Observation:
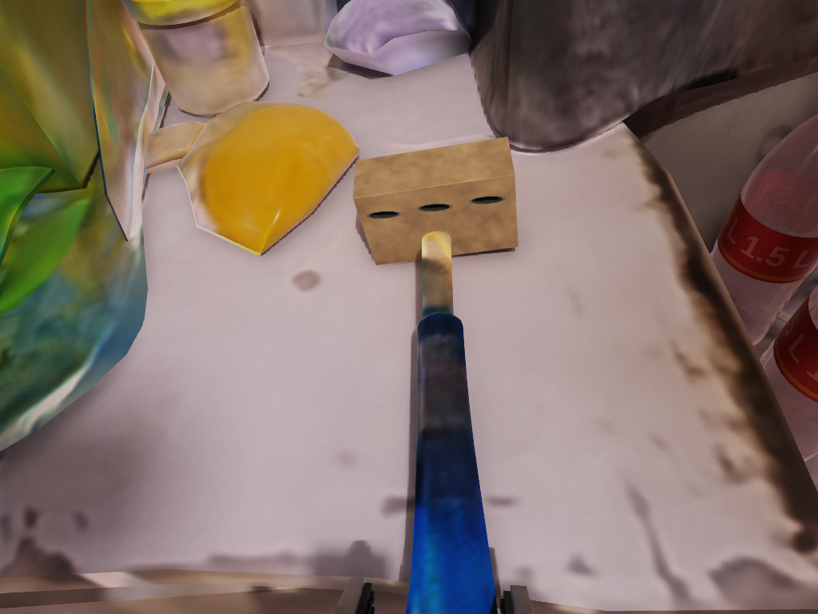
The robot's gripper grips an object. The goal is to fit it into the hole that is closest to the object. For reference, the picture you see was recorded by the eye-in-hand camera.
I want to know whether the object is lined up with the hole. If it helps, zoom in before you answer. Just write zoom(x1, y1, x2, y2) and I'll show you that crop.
zoom(370, 190, 490, 310)
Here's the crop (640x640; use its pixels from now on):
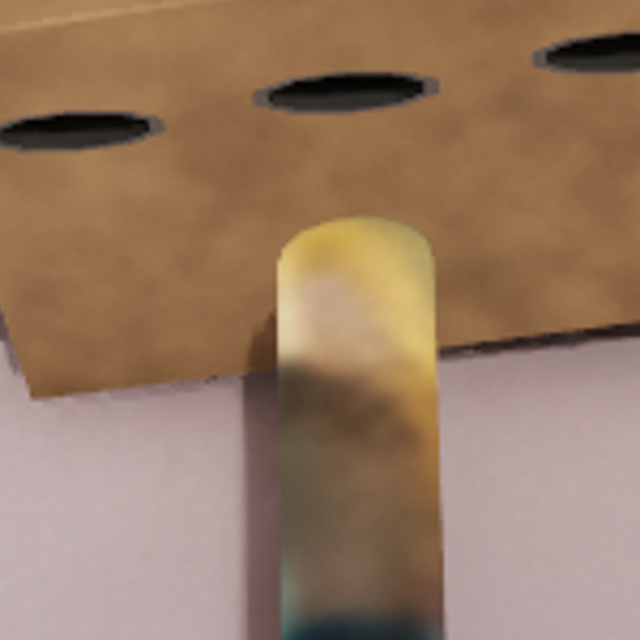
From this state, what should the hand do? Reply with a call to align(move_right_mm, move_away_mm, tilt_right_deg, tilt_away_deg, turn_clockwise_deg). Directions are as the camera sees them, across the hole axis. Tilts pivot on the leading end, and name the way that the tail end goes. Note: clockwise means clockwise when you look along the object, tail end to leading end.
align(-0.2, -0.9, 1, -2, 0)
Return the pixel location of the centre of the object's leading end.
(354, 218)
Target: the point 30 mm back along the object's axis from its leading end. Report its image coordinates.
(361, 493)
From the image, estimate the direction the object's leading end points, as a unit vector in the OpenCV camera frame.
[0.01, -0.80, 0.60]
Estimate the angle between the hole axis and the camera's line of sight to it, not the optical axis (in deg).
42 degrees
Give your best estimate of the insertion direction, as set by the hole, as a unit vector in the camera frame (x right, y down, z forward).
[0.00, -0.78, 0.62]
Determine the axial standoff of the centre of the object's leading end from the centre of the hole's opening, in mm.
14.9 mm
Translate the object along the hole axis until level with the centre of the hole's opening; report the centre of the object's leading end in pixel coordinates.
(348, 99)
